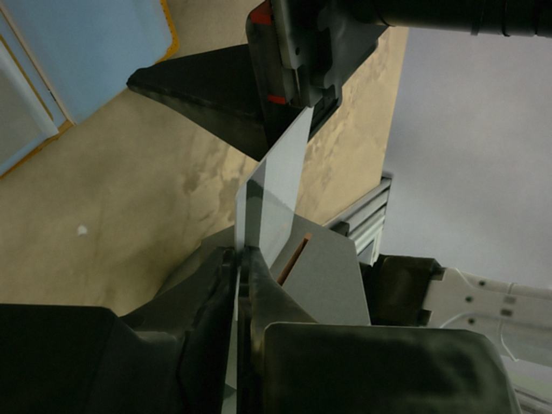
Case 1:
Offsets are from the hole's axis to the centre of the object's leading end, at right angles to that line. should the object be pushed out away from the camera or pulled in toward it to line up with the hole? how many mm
pushed out away from the camera, 3 mm

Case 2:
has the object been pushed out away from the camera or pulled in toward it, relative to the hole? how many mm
pulled in toward the camera, 3 mm

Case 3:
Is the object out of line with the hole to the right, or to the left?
left

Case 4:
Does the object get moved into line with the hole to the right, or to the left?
right
